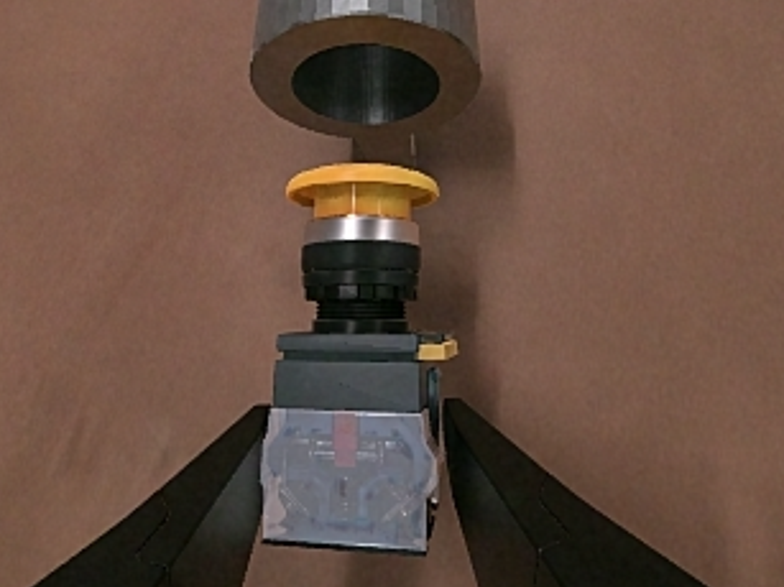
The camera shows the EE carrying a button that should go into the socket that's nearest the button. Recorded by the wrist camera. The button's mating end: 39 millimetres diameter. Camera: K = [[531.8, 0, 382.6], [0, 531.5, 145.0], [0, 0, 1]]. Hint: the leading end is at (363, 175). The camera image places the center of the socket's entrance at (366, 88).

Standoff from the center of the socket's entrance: 26.8 mm
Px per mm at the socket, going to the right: 3.5
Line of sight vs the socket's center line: 58°

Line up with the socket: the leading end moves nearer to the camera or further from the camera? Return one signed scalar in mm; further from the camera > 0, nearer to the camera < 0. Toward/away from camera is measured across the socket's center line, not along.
-0.2

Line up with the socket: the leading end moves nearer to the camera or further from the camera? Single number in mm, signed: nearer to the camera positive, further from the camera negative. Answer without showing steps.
0.2

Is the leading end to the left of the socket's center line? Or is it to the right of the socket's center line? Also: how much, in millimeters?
0.4 mm left
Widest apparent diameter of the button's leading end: 127 px
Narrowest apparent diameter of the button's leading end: 32 px
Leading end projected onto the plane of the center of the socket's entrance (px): (364, 89)
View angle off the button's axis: 75°

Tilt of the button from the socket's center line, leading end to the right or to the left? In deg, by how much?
0°

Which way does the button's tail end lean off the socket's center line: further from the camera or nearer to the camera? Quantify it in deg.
8° further

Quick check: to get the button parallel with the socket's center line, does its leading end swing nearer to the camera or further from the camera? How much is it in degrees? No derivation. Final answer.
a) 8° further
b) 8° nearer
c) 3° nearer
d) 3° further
a
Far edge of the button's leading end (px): (362, 190)
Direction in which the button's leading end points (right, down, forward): [0.00, -0.95, 0.31]
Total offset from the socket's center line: 0.4 mm
